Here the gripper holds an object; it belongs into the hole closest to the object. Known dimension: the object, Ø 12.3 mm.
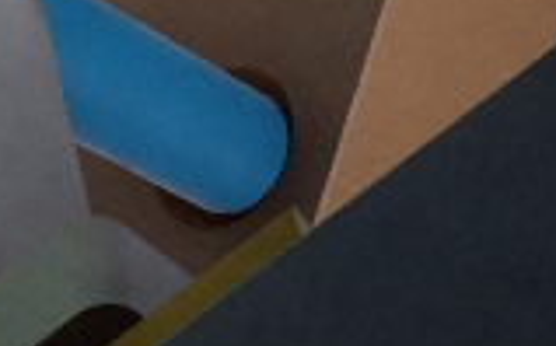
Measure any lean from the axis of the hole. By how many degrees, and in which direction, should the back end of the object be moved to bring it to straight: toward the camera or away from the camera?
2°, away from the camera
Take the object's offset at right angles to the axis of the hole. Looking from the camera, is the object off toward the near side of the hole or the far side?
Near side
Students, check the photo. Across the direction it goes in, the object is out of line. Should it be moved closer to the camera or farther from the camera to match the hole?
Farther
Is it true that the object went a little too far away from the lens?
No
